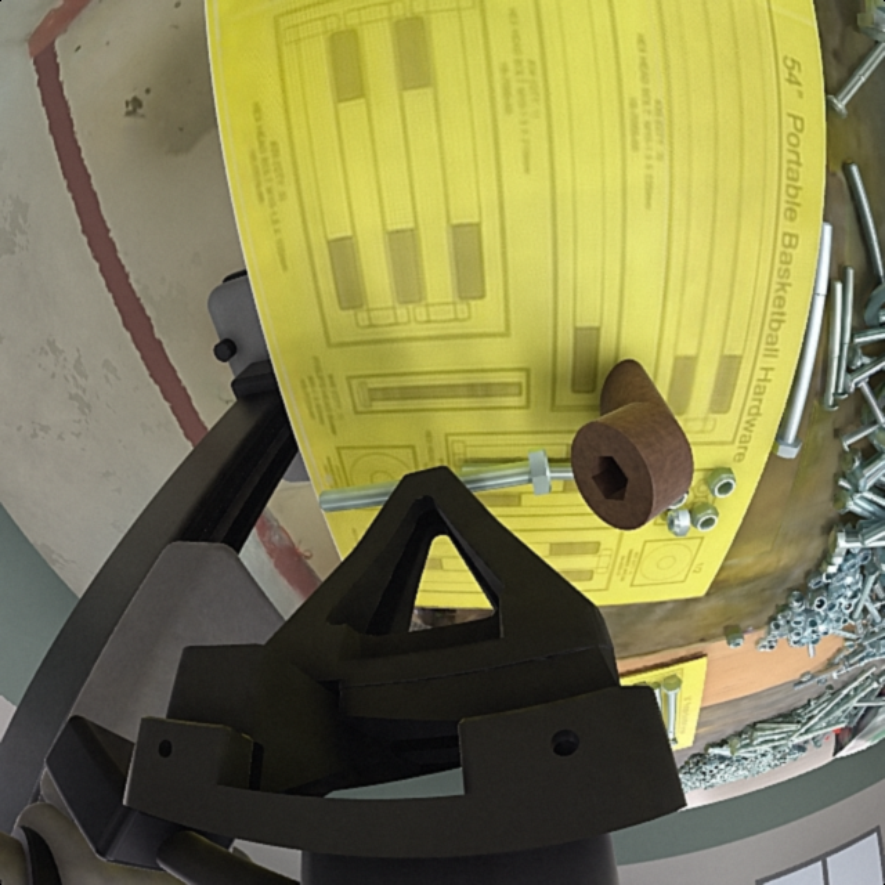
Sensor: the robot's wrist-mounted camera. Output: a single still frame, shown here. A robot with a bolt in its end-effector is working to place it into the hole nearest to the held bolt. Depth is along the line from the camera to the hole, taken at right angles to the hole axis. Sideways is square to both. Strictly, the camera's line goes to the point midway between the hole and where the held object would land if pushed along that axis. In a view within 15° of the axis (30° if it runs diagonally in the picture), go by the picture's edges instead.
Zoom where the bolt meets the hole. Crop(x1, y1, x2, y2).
crop(390, 270, 670, 550)
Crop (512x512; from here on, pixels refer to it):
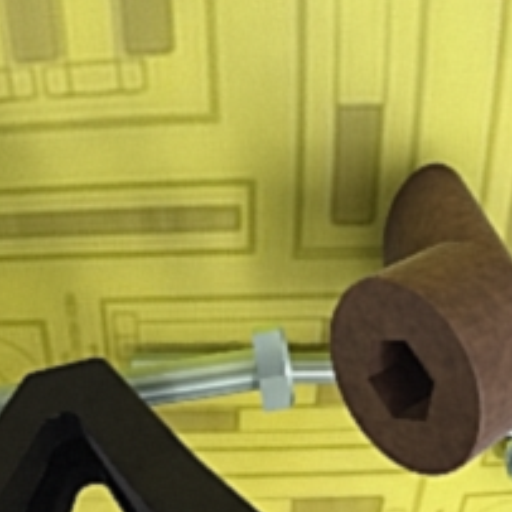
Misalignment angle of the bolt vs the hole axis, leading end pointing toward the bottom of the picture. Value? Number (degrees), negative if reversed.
17.9
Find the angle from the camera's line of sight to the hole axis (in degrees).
51.6
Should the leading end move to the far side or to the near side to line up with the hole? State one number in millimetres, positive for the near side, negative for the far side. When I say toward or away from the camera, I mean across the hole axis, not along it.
7
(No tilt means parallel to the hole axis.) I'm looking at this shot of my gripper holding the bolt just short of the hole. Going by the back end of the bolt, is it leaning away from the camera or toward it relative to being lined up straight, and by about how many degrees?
Away from the camera, 30.0°
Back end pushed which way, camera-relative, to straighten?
Toward the camera.
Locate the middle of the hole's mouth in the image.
[399, 380]
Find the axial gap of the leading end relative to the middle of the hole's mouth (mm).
13
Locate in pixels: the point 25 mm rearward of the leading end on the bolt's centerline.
[141, 386]
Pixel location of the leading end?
[289, 363]
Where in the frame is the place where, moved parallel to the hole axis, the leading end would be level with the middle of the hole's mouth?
[346, 335]
